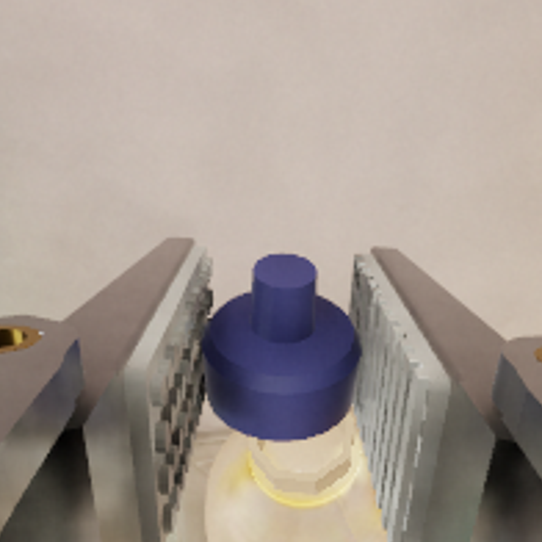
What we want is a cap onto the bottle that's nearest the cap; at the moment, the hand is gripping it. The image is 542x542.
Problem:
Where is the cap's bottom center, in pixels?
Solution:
(280, 386)

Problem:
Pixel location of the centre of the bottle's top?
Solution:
(302, 432)

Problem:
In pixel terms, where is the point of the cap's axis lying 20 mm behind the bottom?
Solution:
(284, 282)

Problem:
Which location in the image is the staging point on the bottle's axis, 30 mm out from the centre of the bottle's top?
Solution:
(289, 335)

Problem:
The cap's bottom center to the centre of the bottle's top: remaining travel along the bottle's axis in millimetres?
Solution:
11.5 mm

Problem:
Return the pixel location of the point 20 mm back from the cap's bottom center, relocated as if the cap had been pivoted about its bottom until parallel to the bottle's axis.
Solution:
(267, 311)

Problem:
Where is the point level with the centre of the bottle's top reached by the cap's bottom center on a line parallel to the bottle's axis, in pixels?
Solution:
(286, 418)

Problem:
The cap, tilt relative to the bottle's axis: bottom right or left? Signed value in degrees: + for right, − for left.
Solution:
-9

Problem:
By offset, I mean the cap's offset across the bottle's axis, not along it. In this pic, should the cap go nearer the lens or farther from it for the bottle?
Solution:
Nearer

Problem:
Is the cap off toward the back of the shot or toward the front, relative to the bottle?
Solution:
Toward the back

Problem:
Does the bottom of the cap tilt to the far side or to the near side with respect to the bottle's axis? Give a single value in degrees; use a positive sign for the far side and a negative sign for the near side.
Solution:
-16

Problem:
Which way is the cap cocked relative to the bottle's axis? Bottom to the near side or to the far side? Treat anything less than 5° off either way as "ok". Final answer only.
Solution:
Near side

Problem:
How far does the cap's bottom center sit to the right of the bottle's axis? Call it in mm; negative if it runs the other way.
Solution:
-2.5
